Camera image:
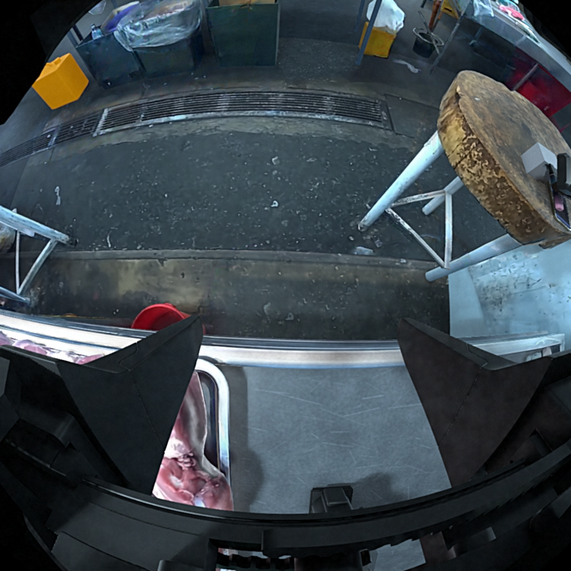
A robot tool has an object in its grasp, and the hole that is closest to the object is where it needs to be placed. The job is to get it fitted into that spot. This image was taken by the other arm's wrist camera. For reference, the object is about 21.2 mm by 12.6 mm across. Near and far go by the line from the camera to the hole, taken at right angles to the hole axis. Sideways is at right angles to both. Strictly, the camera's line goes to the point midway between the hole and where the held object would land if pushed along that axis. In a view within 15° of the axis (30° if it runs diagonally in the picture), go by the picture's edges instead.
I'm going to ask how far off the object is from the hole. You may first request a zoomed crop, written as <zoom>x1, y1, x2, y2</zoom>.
<zoom>471, 130, 571, 230</zoom>
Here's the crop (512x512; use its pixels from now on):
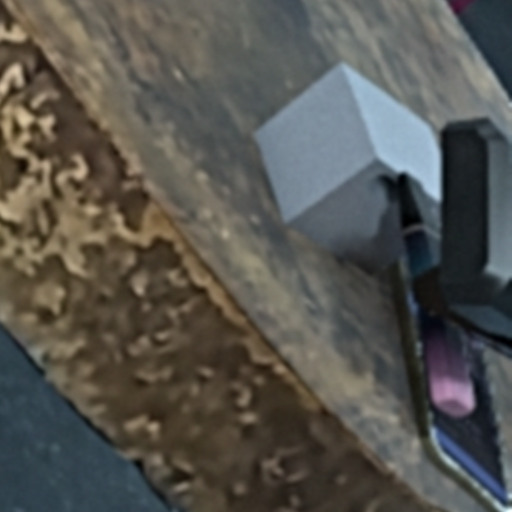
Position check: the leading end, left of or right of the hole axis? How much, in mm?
11.7 mm right
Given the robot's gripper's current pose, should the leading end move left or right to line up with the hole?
Left
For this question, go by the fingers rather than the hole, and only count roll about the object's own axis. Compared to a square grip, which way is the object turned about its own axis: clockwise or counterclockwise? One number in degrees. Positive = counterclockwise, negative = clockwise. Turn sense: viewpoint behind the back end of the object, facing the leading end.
-1
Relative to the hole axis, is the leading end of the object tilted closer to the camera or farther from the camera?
Closer
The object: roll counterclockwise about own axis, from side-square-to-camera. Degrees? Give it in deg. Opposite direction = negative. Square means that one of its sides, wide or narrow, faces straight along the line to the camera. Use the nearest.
30
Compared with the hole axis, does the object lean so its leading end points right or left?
Right
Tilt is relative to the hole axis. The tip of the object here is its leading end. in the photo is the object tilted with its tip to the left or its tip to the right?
right
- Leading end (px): (409, 178)
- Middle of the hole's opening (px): (387, 188)
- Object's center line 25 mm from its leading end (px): (422, 233)
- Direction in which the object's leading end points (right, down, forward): [0.12, -0.99, 0.04]
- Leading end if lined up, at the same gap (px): (387, 190)
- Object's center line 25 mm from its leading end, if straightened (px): (426, 230)
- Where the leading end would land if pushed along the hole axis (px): (408, 176)
